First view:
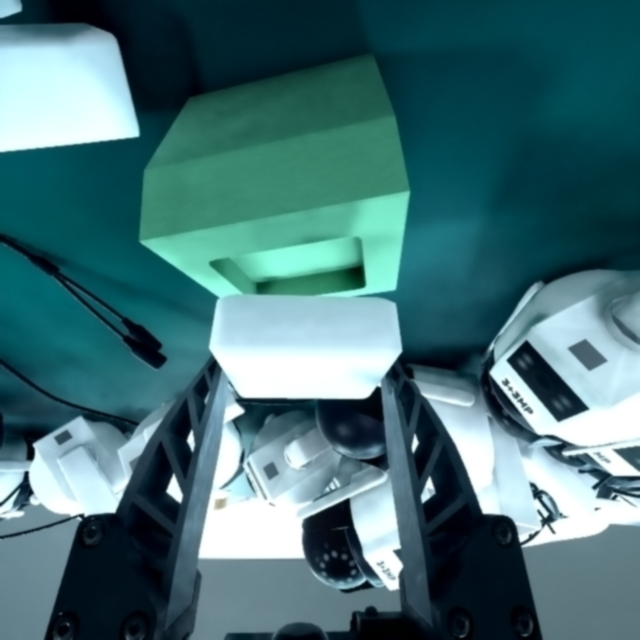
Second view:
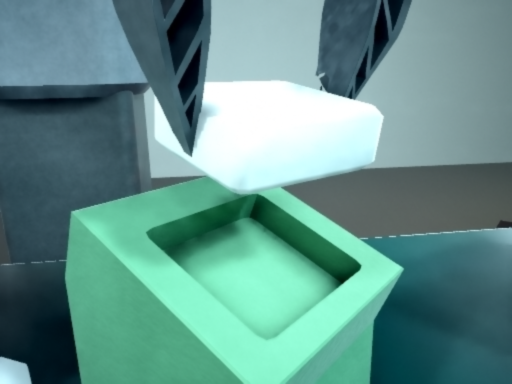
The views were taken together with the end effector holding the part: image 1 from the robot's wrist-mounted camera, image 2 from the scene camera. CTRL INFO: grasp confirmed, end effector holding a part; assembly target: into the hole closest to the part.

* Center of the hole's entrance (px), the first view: (297, 276)
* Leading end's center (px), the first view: (306, 328)
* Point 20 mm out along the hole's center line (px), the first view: (300, 318)
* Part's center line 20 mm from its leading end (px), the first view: (305, 378)
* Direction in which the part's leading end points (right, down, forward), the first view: [-0.01, -0.88, 0.47]
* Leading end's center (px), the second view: (262, 156)
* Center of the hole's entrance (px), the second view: (260, 250)
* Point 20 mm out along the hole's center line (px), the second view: (278, 202)
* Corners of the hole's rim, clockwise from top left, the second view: (141, 231), (257, 192), (365, 266), (266, 344)
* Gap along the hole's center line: 28.6 mm
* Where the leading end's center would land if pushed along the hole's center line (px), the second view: (240, 223)
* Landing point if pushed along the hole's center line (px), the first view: (301, 261)
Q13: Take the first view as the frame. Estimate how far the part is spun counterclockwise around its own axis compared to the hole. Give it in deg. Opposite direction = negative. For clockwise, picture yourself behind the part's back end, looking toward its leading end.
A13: -14
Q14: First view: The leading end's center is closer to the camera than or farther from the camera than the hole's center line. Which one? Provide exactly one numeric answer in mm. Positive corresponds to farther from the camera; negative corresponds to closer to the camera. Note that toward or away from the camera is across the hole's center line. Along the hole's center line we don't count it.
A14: -15.2
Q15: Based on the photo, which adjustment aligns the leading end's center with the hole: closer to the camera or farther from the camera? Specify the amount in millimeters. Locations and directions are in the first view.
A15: Farther, 15.2 mm
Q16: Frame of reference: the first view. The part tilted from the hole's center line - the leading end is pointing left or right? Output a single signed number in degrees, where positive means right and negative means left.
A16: 5
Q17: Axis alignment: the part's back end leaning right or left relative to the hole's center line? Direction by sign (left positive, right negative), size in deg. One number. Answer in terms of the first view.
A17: 5
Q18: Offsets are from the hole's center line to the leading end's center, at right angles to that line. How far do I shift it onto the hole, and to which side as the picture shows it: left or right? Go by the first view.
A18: 2.0 mm to the left
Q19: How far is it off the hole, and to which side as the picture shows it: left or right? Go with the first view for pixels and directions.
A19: 2.0 mm to the right
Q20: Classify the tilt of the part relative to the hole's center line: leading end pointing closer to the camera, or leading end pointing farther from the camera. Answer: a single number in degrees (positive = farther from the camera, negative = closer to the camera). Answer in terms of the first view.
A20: 12
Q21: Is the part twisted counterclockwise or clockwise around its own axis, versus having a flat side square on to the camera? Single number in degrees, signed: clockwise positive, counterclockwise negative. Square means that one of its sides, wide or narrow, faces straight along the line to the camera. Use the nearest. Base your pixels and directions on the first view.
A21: 1
